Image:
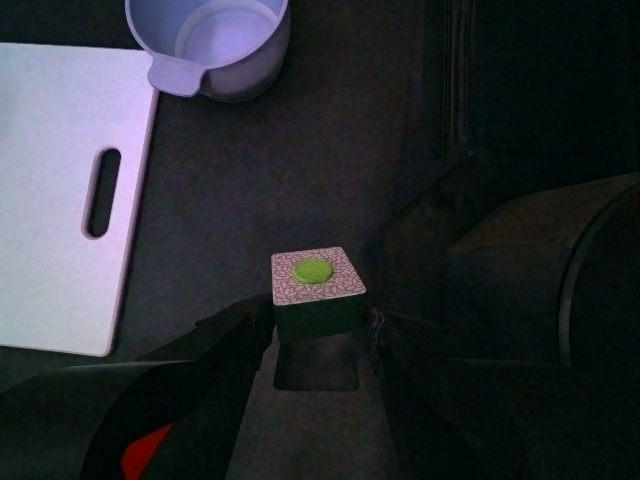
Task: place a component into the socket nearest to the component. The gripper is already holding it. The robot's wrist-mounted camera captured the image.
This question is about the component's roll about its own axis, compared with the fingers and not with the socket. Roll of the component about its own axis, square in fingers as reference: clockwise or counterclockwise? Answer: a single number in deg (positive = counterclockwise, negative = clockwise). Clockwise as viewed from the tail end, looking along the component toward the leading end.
12
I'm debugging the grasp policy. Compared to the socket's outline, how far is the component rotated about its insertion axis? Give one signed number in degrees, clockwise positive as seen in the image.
-13°
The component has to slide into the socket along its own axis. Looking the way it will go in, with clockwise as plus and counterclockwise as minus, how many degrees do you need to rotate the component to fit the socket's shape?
+13°
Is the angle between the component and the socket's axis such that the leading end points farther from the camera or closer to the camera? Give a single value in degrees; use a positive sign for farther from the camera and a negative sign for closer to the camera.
-1
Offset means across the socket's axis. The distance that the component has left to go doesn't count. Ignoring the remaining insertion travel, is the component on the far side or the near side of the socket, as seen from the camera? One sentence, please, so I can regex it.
It is on the far side.
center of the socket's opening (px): (317, 349)
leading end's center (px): (314, 305)
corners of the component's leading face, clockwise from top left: (275, 286), (340, 277), (365, 330), (278, 346)
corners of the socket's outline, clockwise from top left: (285, 318), (351, 318), (361, 391), (271, 390)
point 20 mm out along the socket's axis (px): (316, 323)
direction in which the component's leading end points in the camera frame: [0.01, 0.89, 0.47]
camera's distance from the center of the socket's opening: 13.4 cm
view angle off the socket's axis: 35°
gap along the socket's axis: 29 mm
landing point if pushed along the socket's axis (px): (316, 344)
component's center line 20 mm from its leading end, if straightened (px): (313, 273)
